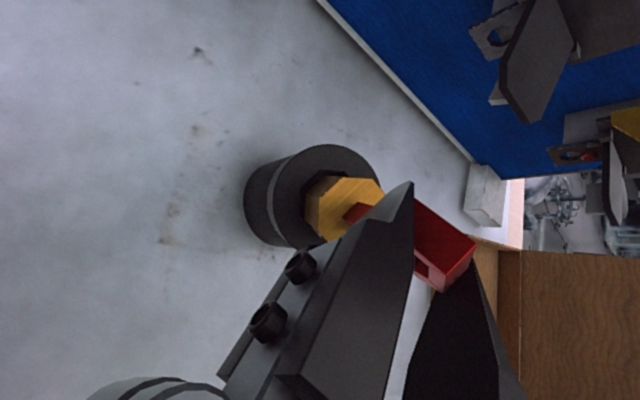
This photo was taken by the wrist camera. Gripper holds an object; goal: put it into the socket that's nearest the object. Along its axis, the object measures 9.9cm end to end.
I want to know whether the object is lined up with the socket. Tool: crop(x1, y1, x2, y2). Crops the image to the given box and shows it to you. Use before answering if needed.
crop(280, 90, 590, 400)
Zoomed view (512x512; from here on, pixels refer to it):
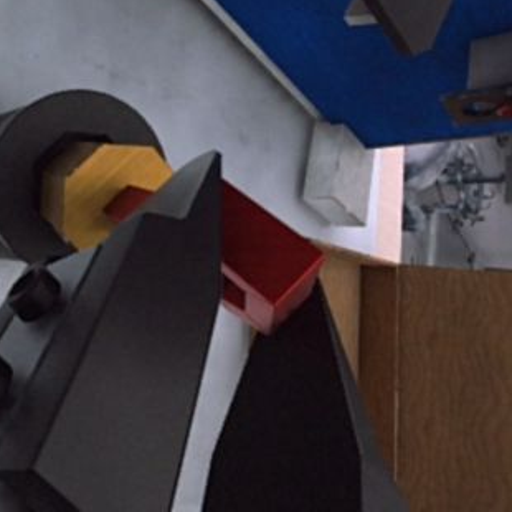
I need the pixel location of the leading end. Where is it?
(91, 194)
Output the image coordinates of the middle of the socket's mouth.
(83, 185)
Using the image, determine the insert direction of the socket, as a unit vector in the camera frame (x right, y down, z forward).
[-0.29, -0.03, 0.96]
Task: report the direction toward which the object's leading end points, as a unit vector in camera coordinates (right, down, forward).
[-0.22, -0.09, 0.97]
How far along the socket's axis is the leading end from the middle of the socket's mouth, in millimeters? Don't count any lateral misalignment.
1.8 mm
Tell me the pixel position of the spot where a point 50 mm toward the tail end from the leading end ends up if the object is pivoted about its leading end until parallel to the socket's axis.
(165, 207)
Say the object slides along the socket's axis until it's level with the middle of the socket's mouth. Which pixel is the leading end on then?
(89, 194)
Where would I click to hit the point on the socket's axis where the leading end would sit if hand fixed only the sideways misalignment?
(85, 185)
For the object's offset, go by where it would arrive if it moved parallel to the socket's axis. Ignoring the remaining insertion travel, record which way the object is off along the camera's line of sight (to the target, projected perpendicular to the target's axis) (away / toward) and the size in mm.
Away, 2.5 mm
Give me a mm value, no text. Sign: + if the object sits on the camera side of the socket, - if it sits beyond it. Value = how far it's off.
-2.5
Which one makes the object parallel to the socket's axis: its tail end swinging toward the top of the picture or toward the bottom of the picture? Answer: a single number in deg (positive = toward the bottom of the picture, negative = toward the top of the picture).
-4
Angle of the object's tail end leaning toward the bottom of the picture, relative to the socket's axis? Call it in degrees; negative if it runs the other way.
4
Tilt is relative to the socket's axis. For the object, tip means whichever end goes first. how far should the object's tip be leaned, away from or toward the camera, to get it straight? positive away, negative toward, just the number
-3°
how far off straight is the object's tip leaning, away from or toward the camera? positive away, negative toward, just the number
+3°
